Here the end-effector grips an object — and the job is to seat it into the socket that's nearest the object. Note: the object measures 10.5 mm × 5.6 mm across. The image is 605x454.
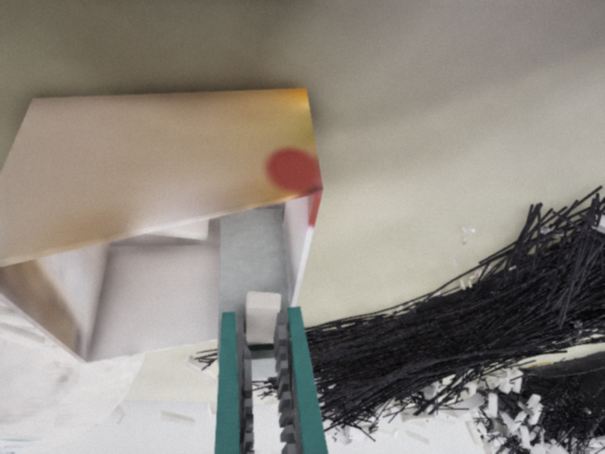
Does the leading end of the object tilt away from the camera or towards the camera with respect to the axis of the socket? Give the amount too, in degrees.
1° towards

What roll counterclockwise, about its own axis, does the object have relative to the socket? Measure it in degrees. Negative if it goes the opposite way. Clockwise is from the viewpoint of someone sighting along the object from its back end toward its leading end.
-7

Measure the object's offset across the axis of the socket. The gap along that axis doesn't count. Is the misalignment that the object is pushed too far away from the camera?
Yes

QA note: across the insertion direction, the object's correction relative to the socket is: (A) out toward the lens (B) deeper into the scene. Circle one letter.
A

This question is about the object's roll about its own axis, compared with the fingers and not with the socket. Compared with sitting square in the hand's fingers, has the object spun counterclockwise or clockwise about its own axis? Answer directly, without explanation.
clockwise

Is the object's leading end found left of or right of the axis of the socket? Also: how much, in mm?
0 mm

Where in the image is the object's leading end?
(261, 336)

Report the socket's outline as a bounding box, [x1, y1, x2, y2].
[244, 330, 277, 351]

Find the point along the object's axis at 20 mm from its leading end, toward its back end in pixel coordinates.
(262, 315)

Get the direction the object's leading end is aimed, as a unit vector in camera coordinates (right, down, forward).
[-0.11, 0.57, 0.82]

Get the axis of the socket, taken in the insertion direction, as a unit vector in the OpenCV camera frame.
[-0.10, 0.56, 0.82]

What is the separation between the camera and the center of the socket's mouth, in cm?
15.1 cm

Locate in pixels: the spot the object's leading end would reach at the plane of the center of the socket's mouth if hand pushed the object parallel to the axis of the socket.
(261, 336)
